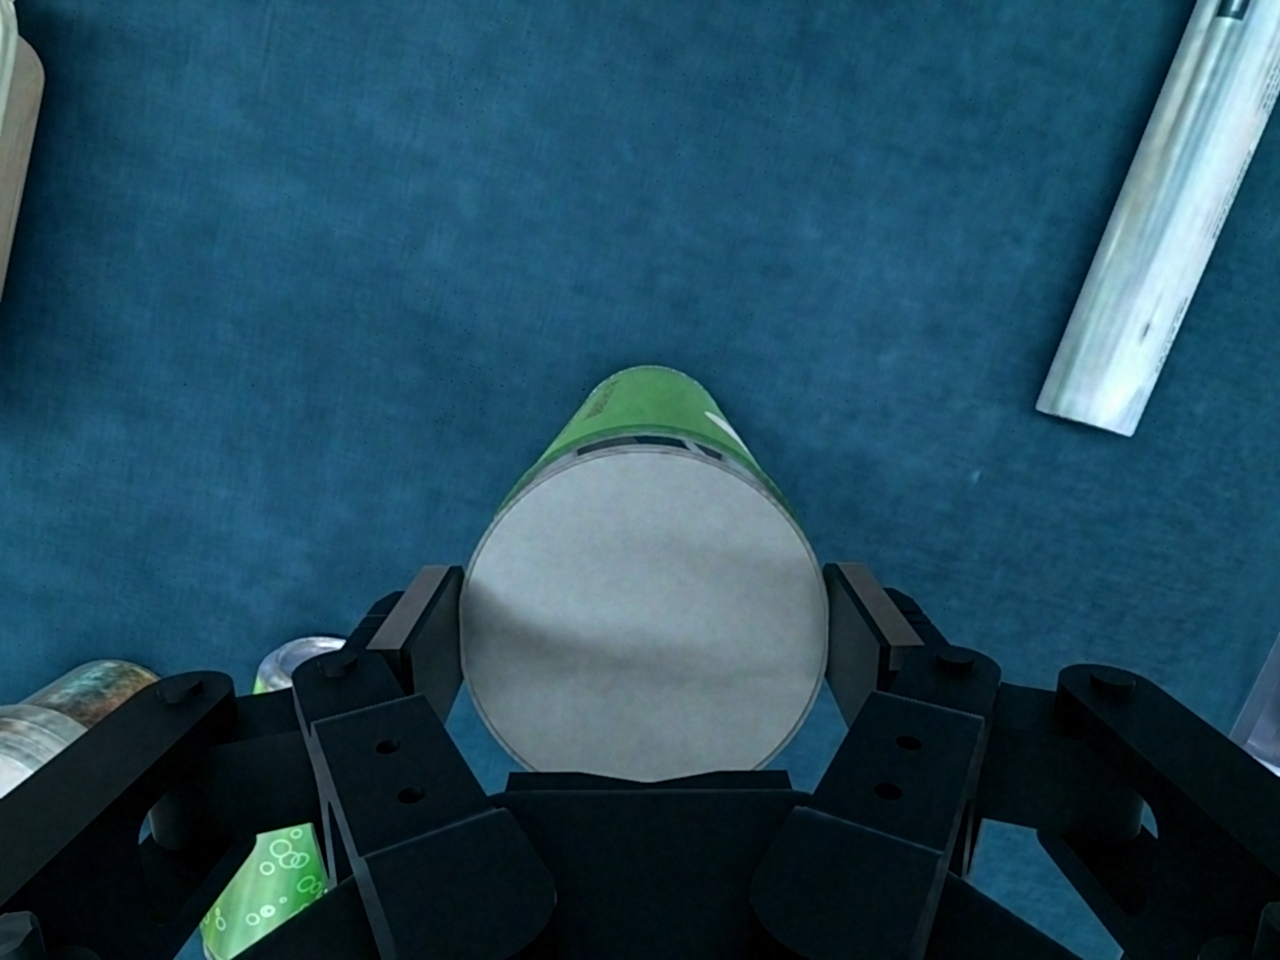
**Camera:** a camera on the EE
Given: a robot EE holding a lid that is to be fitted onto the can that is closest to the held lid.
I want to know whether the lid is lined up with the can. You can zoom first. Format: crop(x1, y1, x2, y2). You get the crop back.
crop(320, 260, 900, 840)
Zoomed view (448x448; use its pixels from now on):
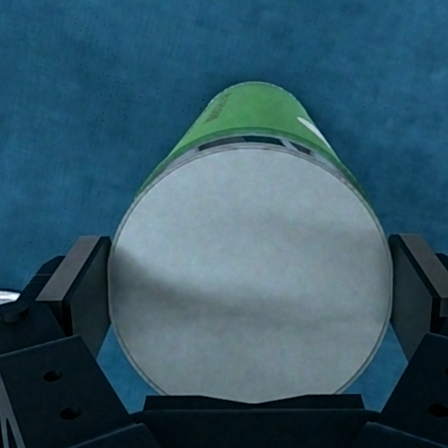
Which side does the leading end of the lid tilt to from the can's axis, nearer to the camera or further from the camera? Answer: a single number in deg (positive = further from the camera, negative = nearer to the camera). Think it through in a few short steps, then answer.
Leading end at (249, 280)
10 mm back along its center line: (250, 293)
If it were straight, that would be at (249, 296)
The difference has a component of 3.2 px nearer to the camera
At about 3.98 px/mm, that's 3.2 / 3.98 = 0.8 mm
Its rear end leans asin(0.8 / 10) = 5° that way, so its leading end points further from the camera
Answer: 5
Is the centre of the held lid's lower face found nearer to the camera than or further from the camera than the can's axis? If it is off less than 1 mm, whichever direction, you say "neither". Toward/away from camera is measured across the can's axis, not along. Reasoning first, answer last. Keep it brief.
Leading end at (249, 280), can at (250, 259)
Gap along the axis ≈ 5.1 mm
Pushed straight on, it lands at (250, 272)
Its miss has a component of 13.5 px further from the camera
Scale that way ≈ 3.66 px/mm
Offset = 13.5 / 3.66 = 3.7 mm
Answer: Further
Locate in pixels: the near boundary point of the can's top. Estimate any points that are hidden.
(255, 129)
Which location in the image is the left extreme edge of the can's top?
(119, 254)
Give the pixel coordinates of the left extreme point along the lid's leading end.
(111, 275)
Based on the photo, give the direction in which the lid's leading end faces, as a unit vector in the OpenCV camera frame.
[0.00, -0.12, 0.99]
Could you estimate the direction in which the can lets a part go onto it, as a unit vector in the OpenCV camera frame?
[0.02, -0.20, 0.98]
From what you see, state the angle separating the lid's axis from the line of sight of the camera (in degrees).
17
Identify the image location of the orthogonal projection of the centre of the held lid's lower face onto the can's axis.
(250, 266)
